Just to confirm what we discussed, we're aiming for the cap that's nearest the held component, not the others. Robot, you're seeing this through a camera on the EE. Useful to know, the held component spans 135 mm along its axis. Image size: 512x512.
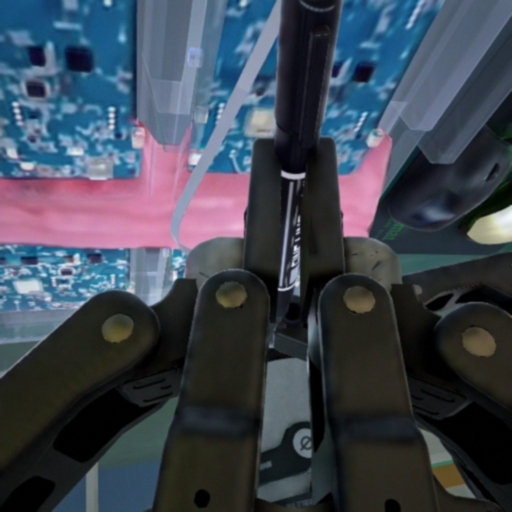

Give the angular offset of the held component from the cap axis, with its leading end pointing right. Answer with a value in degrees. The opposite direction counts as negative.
-1
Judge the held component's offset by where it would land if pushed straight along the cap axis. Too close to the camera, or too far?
Too close.
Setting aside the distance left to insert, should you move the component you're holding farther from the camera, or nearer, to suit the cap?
Farther
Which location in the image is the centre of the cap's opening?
[292, 311]
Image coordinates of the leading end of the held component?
[276, 323]
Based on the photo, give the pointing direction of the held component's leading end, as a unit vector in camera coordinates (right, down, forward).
[0.00, 0.51, 0.86]
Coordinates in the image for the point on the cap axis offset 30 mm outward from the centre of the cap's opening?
[297, 277]
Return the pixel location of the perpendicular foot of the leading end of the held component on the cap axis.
[292, 311]
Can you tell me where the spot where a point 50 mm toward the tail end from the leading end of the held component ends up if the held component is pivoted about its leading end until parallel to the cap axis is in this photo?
[281, 262]
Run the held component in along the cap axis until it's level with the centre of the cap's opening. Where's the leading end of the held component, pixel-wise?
[276, 323]
